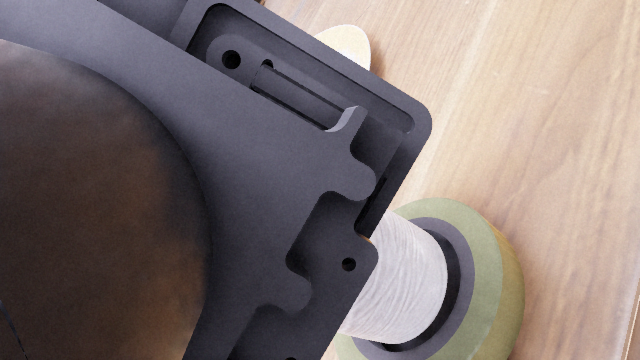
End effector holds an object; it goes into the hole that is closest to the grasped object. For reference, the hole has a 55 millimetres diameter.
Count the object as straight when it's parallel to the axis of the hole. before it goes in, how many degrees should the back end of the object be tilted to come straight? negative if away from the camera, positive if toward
-2°
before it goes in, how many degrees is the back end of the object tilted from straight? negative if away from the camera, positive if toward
+2°
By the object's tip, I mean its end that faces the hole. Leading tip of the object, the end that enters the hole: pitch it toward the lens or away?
Toward the lens
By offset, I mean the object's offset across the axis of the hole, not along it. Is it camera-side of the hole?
Yes.
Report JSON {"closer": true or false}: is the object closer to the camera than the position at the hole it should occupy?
{"closer": true}
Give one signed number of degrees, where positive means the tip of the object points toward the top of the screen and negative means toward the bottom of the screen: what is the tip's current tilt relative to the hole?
7
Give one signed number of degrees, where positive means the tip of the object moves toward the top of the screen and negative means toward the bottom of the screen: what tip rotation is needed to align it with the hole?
-7
